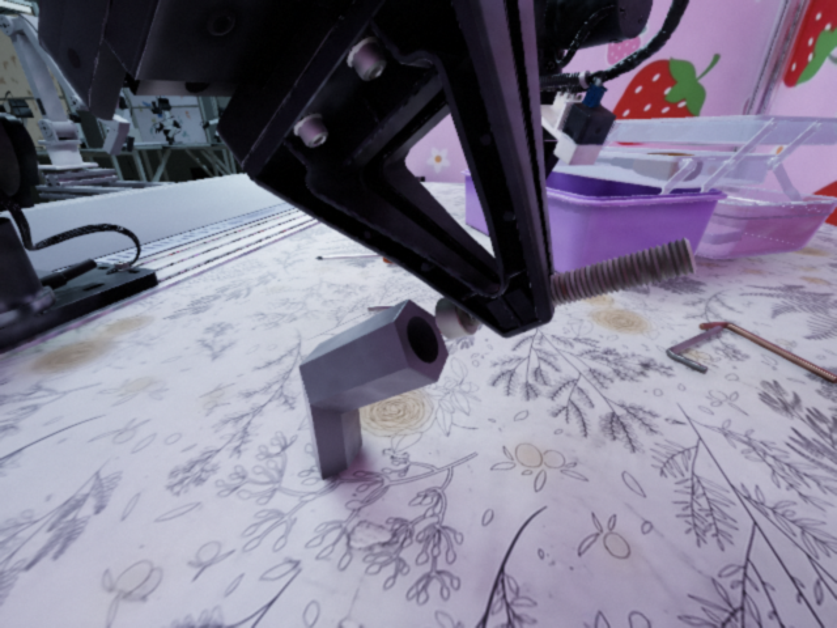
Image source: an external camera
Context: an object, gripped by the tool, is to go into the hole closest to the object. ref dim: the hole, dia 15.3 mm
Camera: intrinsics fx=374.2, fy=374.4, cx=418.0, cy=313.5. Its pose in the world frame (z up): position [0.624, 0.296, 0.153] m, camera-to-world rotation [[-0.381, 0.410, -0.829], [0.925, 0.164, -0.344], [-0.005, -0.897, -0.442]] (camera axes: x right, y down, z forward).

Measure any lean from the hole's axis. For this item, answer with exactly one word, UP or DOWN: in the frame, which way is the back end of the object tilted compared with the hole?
DOWN
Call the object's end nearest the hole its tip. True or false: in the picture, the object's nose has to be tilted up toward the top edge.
False
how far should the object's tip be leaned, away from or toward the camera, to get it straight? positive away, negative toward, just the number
-3°
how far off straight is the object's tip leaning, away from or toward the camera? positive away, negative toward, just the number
+3°
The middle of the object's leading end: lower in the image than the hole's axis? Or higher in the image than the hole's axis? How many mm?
3.0 mm higher
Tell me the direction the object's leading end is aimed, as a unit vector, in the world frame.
[-0.09, -0.89, -0.45]
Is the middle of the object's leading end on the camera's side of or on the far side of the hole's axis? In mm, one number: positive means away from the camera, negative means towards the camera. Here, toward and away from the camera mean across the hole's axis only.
+3.6
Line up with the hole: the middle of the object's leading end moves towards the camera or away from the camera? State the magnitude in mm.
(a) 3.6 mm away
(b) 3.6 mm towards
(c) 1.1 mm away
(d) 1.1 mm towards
b
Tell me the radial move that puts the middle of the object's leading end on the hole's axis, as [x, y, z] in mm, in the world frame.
[4.3, 1.1, -1.6]
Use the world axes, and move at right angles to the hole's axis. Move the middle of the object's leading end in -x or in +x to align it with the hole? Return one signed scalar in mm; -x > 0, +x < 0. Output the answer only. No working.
-4.3
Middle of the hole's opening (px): [423, 339]
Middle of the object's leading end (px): [445, 319]
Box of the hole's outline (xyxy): [407, 316, 438, 363]
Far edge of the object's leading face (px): [455, 315]
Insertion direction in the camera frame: [-0.77, 0.36, 0.53]
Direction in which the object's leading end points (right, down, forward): [-0.79, 0.22, 0.58]
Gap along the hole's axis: 8.2 mm
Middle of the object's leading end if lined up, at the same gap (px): [444, 330]
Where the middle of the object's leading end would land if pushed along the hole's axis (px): [425, 328]
